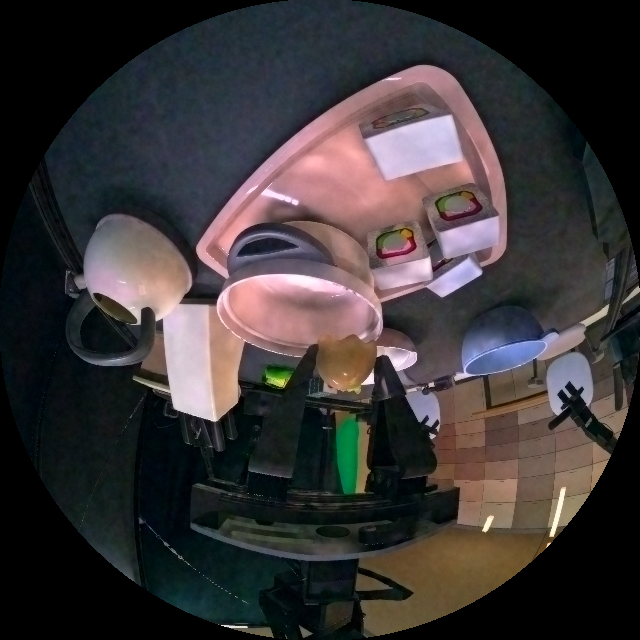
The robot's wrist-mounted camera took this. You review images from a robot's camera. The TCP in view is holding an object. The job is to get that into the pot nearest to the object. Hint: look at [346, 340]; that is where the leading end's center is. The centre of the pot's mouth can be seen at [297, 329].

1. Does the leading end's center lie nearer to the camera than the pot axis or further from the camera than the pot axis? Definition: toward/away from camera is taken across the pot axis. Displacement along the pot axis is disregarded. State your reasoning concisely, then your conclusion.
Leading end at [346, 340], pot at [297, 329]
Gap along the axis ≈ 6.5 mm
Pushed straight in, it lands at [346, 331]
Its miss has a component of 2.1 px nearer to the camera
Scale that way ≈ 0.65 px/mm
Offset = 2.1 / 0.65 = 3.2 mm
=> nearer

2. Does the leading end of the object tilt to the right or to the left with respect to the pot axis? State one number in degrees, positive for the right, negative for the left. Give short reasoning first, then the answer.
Leading end at [346, 340]
30 mm back along its center line: [338, 384]
If it were straight, that would be at [343, 384]
The difference has a component of 5.5 px to the left
At about 1.6 px/mm, that's 5.5 / 1.6 = 3.4 mm
Its tail end leans asin(3.4 / 30) = 7° that way, so its leading end points to the right
=> 7

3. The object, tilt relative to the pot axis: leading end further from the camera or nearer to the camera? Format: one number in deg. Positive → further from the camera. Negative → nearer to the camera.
-4

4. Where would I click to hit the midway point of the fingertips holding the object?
[347, 349]

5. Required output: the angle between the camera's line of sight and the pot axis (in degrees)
64 degrees

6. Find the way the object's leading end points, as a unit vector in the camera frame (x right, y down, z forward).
[0.20, -0.88, 0.42]

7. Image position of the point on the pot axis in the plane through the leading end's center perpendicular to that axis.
[296, 337]
